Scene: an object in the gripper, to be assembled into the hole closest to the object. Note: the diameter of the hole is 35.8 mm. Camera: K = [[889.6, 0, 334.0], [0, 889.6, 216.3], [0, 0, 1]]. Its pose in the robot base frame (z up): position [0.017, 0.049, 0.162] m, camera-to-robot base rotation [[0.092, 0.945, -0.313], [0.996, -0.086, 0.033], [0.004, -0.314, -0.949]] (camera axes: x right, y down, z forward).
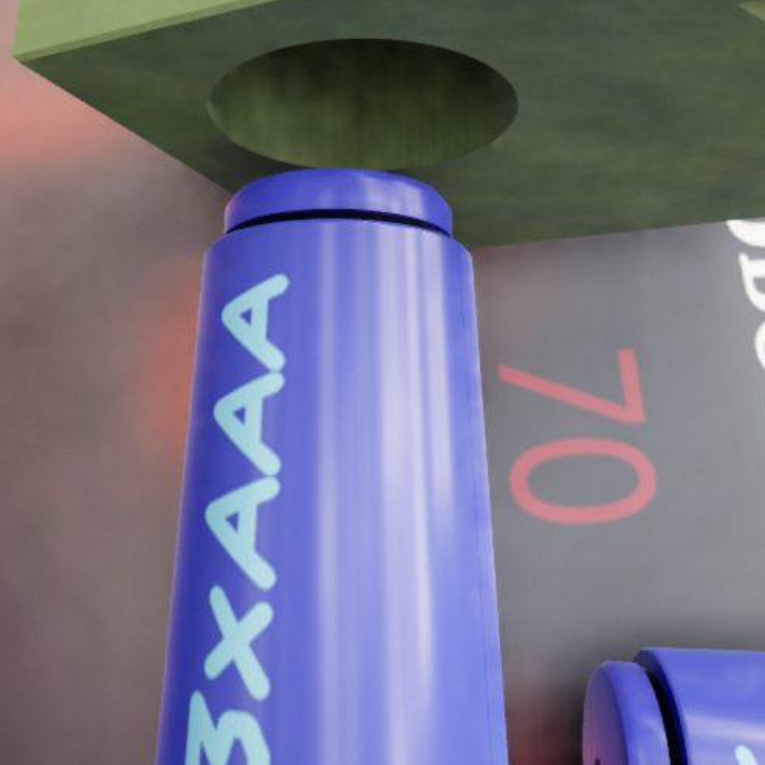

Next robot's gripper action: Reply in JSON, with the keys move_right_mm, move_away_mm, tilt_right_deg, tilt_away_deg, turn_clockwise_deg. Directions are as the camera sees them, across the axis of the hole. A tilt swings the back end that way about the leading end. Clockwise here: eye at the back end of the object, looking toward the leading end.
{"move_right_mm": 2.8, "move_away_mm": -8.5, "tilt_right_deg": 0, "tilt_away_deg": 0, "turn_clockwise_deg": 0}

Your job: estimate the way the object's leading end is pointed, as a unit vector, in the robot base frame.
[-0.99, 0.10, 0.01]

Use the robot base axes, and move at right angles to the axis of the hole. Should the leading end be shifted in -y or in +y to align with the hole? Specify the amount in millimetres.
+y, 2.6 mm

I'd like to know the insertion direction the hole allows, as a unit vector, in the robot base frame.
[-0.99, 0.11, 0.00]

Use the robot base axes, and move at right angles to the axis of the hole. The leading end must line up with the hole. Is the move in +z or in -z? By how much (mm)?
+z, 8.6 mm

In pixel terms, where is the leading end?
(338, 197)

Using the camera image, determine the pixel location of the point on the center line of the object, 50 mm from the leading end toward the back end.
(333, 641)

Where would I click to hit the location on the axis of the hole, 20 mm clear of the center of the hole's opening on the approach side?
(361, 281)

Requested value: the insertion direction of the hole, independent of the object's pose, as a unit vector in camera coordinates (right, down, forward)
[0.01, -0.95, 0.31]

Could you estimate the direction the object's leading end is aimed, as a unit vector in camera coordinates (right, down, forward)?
[0.01, -0.95, 0.31]

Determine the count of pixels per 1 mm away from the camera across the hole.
3.6

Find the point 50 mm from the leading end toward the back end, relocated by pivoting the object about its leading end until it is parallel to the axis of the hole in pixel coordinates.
(333, 641)

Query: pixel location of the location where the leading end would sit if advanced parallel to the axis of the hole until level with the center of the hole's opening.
(339, 144)
